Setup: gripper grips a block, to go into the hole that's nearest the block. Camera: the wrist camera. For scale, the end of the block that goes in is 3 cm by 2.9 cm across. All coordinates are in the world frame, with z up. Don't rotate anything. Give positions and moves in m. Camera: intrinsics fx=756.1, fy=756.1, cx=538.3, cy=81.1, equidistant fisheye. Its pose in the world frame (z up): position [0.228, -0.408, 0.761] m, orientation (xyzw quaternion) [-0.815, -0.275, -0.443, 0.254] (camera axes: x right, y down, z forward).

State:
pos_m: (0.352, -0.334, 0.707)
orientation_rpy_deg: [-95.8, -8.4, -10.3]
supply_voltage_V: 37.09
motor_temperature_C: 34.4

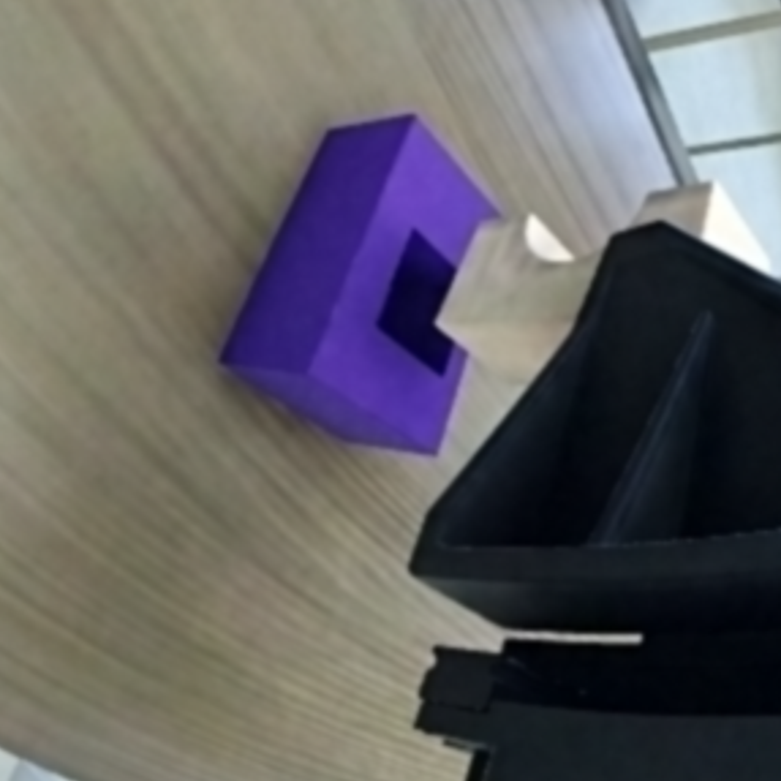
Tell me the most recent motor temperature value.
34.4 C
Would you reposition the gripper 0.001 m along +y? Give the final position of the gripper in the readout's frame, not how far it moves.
(0.352, -0.333, 0.707)
